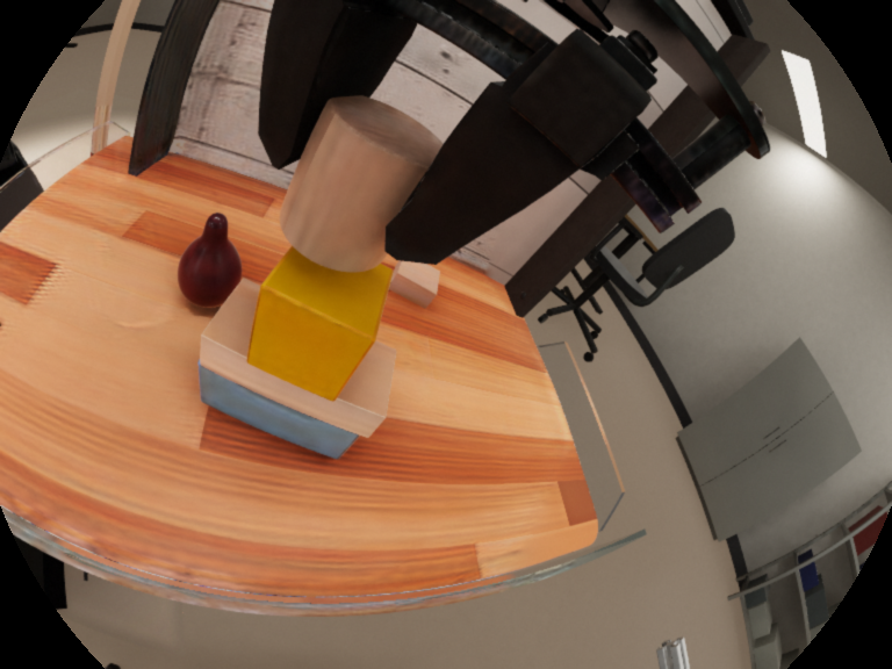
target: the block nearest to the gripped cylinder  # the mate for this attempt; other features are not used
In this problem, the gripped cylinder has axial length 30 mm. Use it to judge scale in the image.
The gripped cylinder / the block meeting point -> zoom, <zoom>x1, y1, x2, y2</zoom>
<zoom>140, 60, 530, 450</zoom>
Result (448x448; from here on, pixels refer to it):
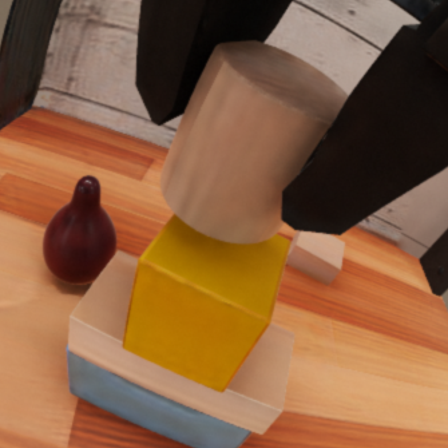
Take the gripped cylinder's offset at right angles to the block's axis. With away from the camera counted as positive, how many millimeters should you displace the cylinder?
-7.6 mm
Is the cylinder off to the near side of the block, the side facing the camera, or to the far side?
far
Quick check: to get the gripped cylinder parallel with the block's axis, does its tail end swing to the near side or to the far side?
far side
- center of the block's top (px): (225, 247)
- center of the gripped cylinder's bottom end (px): (223, 194)
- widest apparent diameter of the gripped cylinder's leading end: 132 px
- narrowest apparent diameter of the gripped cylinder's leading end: 82 px
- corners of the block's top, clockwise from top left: (192, 189), (293, 240), (272, 323), (136, 258)
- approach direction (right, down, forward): [-0.55, 0.61, 0.58]
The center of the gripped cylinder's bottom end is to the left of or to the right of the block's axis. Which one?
left
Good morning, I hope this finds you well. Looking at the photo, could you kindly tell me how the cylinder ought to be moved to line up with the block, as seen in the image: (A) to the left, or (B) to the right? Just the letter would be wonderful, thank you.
B
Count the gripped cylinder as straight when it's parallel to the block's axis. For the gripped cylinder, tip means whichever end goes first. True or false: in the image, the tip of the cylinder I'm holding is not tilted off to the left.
False
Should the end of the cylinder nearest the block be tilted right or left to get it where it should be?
right
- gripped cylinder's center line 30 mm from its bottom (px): (292, 76)
